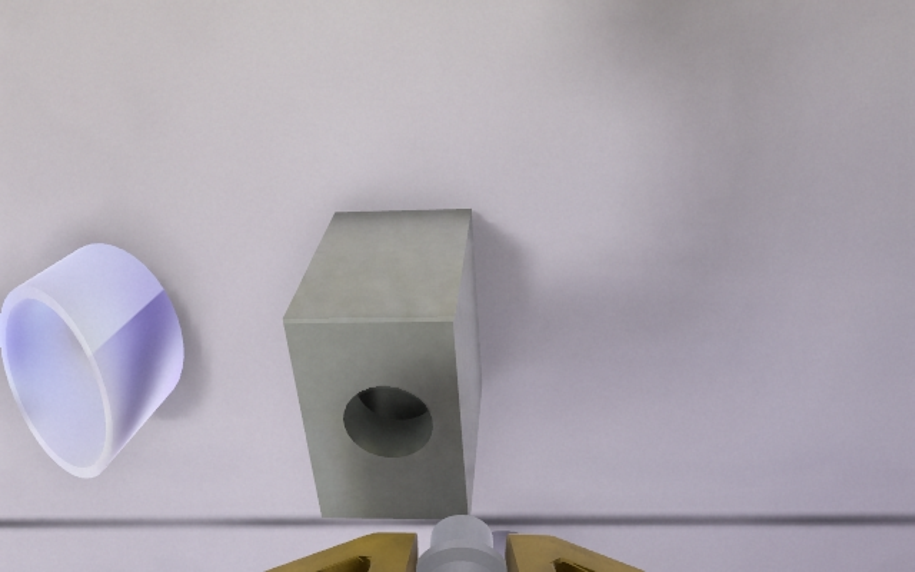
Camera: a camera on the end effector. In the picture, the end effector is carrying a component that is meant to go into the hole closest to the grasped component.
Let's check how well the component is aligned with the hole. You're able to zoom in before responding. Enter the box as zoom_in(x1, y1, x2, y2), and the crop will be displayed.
zoom_in(230, 132, 670, 572)
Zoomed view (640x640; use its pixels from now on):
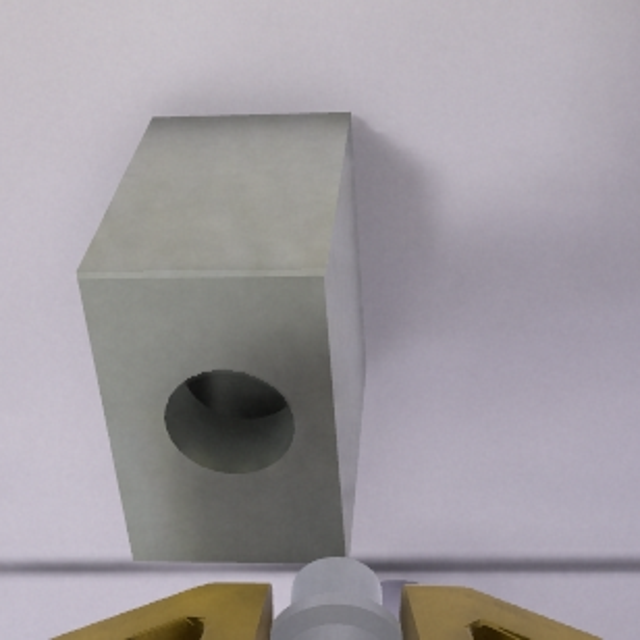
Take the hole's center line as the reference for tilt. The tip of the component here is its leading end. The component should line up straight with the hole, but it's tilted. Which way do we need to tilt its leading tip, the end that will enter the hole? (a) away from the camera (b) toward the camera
b
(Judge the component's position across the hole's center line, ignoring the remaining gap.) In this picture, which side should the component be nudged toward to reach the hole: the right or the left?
It should be nudged toward the left.
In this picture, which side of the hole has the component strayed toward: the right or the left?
It has strayed toward the right.
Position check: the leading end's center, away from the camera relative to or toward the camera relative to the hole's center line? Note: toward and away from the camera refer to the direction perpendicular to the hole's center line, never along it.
Away
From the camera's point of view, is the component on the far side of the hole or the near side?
The far side
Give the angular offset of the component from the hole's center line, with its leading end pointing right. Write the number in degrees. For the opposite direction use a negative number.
-3
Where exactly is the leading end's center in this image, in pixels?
(336, 591)
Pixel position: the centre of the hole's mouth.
(229, 423)
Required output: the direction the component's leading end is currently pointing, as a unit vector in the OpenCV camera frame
[0.01, -0.44, 0.90]
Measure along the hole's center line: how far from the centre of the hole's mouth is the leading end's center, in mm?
13.1 mm
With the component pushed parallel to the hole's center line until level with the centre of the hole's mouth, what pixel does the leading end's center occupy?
(347, 483)
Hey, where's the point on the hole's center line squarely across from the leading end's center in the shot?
(204, 528)
